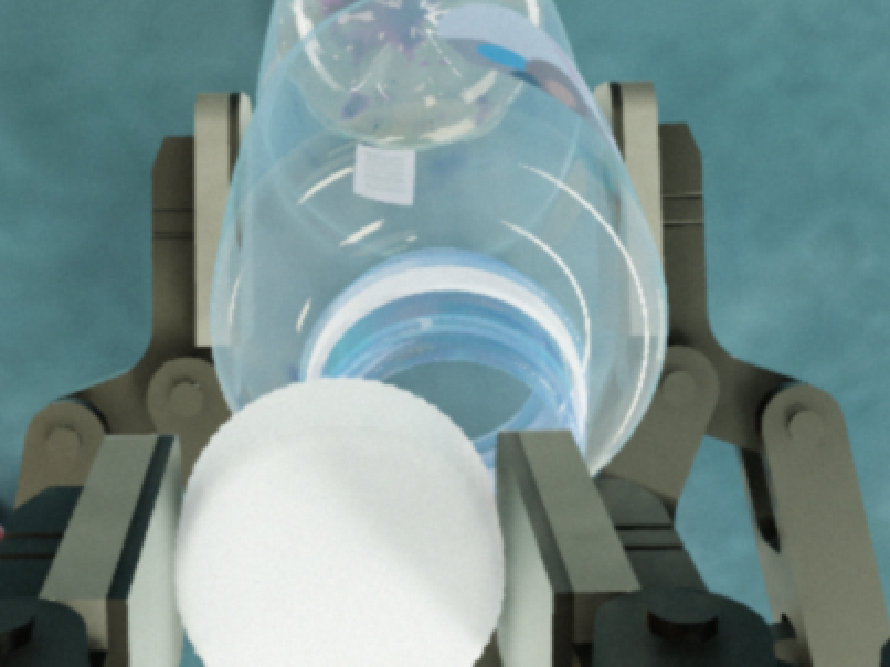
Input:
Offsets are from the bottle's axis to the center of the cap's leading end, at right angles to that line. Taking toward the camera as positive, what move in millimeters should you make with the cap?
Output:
1 mm

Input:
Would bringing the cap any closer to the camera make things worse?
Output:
No

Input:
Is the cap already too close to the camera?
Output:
No

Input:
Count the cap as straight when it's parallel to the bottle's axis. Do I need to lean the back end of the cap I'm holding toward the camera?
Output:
No.

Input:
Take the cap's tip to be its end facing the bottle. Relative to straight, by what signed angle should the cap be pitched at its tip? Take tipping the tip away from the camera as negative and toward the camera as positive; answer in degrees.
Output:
+8°

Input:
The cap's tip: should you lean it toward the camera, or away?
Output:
toward

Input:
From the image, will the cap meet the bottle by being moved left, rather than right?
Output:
No
